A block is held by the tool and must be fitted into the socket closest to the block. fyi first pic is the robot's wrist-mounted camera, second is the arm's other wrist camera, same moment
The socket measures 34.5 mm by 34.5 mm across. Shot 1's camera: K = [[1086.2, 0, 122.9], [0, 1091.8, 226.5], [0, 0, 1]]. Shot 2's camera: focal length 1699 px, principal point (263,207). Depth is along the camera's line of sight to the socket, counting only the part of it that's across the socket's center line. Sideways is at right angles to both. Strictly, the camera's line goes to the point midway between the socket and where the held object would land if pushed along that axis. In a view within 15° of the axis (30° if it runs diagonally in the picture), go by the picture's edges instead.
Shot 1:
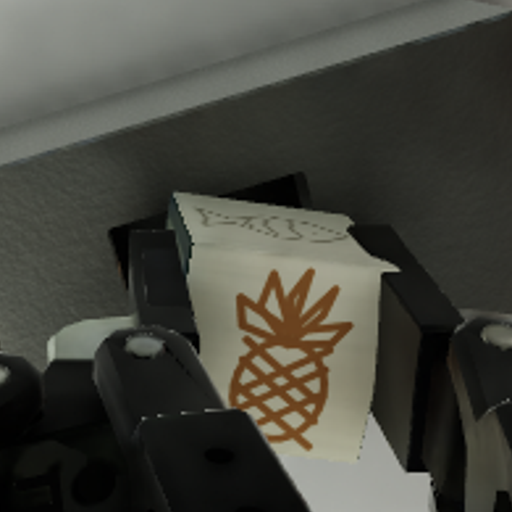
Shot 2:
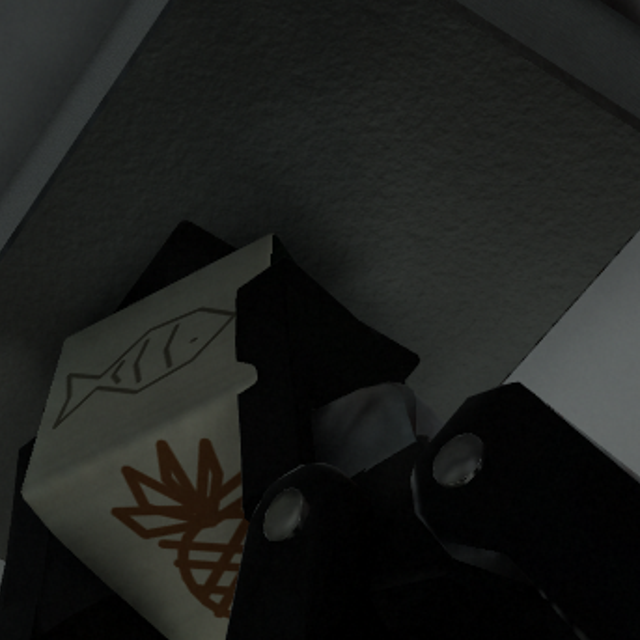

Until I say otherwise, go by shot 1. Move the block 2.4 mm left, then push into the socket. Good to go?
No. Twist the block 25° counterclockwise, as seen from its tail end. Then make that move, and push it straight in.
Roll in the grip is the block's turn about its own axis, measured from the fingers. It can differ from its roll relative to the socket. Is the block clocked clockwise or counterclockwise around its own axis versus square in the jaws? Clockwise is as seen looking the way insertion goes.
Clockwise
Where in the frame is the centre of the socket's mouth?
(230,294)
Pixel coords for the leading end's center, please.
(243,288)
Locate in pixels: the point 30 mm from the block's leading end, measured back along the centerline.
(278,354)
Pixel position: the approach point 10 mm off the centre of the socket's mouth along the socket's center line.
(240,314)
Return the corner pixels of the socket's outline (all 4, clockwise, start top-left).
(105,229), (304,170), (350,355), (161,410)
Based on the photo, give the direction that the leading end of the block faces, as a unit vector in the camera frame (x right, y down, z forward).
[-0.06, -0.26, 0.96]
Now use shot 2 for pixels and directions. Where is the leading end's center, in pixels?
(233,376)
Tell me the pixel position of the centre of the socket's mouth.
(228,387)
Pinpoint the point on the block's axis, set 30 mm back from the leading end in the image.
(213,534)
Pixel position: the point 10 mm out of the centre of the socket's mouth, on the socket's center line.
(223,436)
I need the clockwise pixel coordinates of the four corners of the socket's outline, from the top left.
(183,217), (424,357), (269,539), (38,415)
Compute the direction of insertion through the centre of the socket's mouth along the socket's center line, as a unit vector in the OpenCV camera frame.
[0.05, -0.48, 0.87]
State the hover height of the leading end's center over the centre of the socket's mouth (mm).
1.1 mm
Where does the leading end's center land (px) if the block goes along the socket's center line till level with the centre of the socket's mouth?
(234,371)
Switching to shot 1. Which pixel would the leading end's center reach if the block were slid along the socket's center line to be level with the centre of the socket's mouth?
(242,286)
